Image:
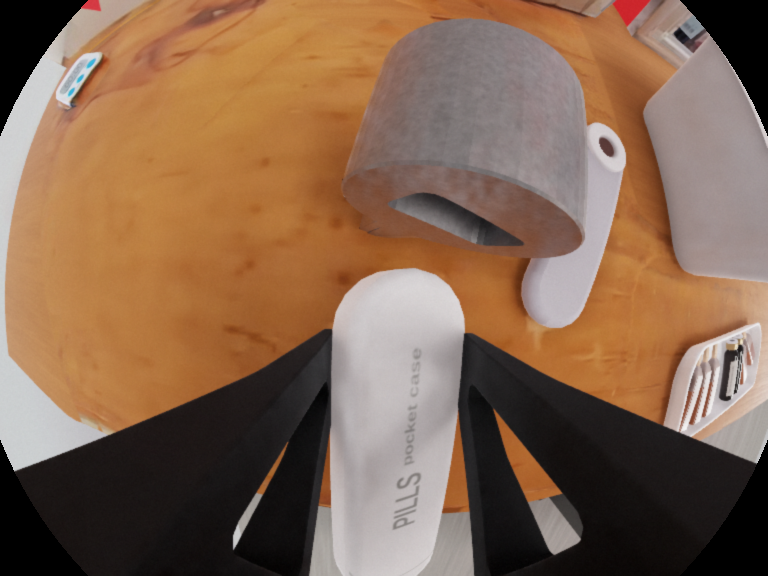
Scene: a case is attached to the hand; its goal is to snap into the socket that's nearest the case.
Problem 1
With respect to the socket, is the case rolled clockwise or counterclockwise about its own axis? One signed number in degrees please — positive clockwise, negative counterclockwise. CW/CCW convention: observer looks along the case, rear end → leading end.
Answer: 0
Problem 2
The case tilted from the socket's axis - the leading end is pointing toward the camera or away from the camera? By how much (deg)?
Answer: away, 1°
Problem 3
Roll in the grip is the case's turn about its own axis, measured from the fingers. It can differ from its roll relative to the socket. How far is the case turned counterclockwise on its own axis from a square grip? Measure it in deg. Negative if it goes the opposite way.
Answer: -29
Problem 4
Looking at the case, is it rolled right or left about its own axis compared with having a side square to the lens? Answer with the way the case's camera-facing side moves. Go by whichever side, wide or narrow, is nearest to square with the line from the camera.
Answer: right
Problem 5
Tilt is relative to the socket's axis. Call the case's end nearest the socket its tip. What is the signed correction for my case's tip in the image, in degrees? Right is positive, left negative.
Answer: 11°
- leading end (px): (404, 269)
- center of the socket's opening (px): (460, 224)
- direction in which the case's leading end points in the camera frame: [0.05, -1.00, 0.05]
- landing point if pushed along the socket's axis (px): (417, 216)
